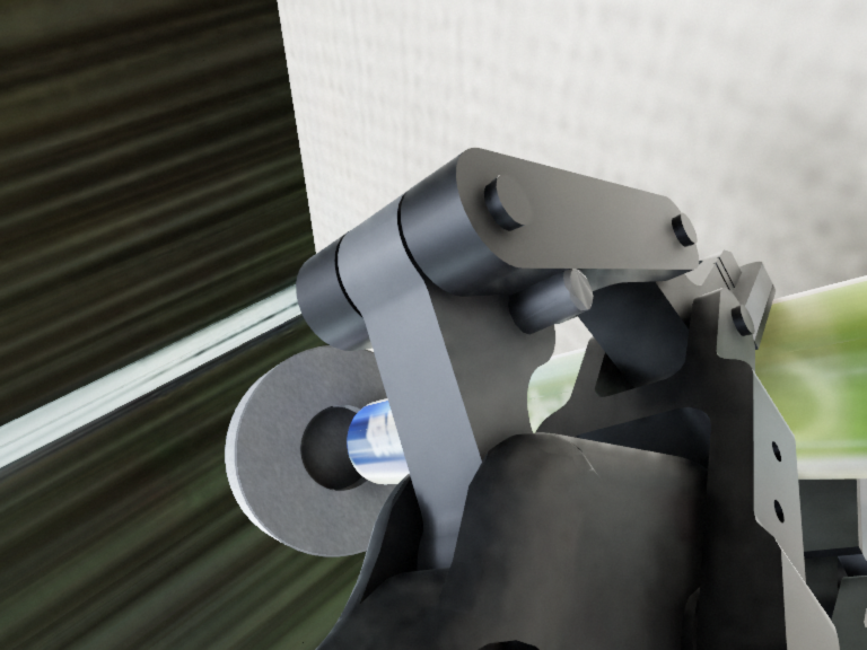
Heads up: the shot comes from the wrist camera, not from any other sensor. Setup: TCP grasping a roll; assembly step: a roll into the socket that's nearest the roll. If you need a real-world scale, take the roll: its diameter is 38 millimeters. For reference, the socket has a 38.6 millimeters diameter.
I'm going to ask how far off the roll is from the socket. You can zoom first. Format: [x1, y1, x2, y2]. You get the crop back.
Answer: [210, 310, 500, 600]
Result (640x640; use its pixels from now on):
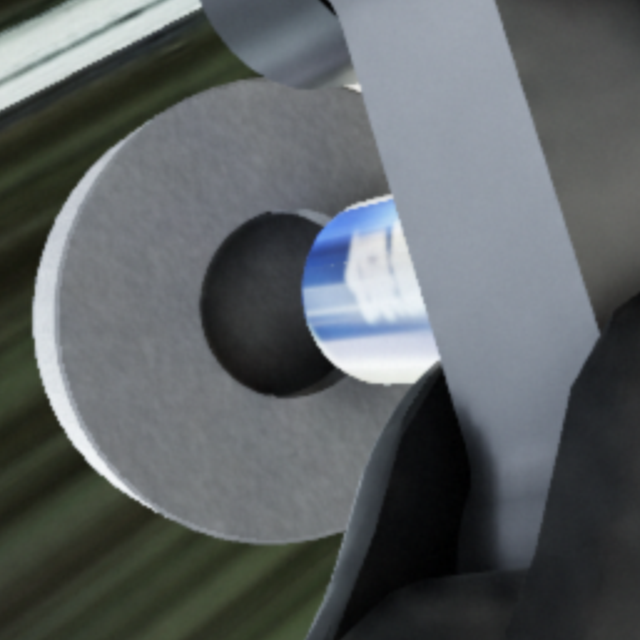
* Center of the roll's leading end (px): (381, 290)
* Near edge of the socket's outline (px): (199, 307)
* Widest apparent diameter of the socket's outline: 190 px
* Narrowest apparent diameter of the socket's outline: 178 px
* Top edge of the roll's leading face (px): (376, 200)
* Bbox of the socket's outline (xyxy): [200, 208, 380, 398]
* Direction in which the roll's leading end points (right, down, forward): [-0.53, 0.22, 0.82]
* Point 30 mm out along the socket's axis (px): (338, 299)
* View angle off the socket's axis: 17°
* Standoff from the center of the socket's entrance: 5.0 mm
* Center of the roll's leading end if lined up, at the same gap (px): (299, 301)
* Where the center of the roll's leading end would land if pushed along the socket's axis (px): (373, 291)
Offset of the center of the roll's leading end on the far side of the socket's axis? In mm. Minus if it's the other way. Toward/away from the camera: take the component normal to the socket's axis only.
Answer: 18.0
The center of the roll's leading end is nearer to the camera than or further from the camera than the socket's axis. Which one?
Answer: Further
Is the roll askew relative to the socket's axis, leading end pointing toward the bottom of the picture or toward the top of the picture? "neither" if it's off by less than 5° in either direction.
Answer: neither
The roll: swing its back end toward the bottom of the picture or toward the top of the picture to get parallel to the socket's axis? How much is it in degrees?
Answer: 2° down
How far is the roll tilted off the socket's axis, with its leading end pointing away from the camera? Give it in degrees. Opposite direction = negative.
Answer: -7
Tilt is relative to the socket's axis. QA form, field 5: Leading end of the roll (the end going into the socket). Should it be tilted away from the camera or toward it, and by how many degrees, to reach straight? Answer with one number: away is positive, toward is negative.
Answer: 7°
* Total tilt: 7°
